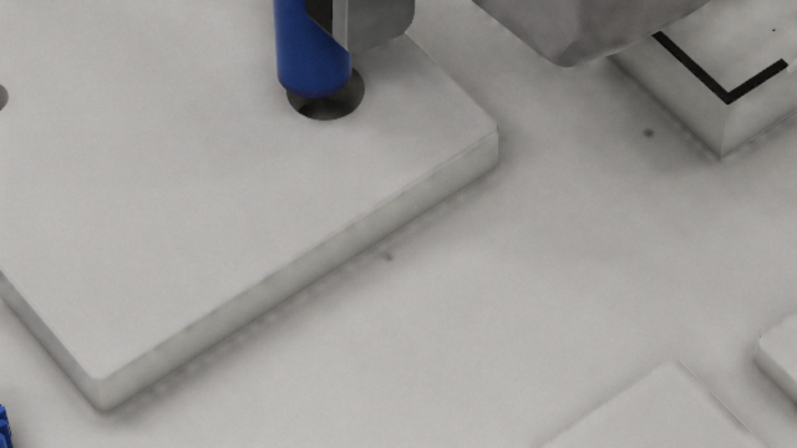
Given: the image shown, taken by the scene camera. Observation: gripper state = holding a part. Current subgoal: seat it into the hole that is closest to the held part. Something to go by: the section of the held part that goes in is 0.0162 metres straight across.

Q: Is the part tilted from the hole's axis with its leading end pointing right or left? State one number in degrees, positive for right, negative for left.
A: 0
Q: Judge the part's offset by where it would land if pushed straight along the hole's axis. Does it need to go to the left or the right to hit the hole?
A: right
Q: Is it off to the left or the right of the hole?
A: left
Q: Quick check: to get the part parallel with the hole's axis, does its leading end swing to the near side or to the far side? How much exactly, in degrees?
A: Far side, 7°
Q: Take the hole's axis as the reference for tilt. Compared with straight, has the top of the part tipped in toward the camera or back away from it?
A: It has tipped 7 degrees back away from the camera.
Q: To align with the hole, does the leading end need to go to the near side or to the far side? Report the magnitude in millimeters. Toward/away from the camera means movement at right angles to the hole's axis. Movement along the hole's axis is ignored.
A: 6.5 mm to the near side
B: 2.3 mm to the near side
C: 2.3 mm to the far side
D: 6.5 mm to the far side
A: B
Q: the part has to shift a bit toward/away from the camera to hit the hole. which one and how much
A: toward, 2.3 mm
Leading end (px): (314, 73)
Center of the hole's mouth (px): (325, 89)
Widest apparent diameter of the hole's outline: 77 px
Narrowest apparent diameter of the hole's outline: 60 px
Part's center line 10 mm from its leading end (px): (312, 39)
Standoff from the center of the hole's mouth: 2.9 mm
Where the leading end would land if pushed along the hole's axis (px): (314, 81)
